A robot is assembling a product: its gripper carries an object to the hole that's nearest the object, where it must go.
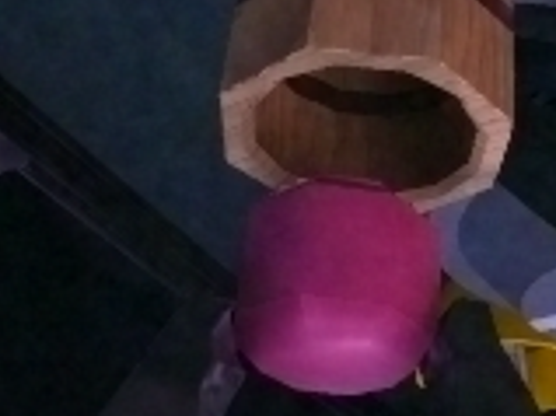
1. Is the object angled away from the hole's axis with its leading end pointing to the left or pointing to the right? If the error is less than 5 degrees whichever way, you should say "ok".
ok

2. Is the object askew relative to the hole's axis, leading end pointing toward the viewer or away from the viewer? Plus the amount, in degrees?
toward, 1 degree

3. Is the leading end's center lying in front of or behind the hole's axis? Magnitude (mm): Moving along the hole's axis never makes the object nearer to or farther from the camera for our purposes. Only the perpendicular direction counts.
behind, 2 mm

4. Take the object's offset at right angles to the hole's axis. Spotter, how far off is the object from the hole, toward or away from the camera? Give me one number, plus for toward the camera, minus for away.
-2 mm
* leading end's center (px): (344, 209)
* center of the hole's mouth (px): (362, 143)
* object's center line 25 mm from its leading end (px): (329, 370)
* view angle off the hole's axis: 55 degrees
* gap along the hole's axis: 10 mm
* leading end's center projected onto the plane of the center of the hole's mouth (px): (349, 151)
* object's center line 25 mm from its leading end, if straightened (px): (328, 369)
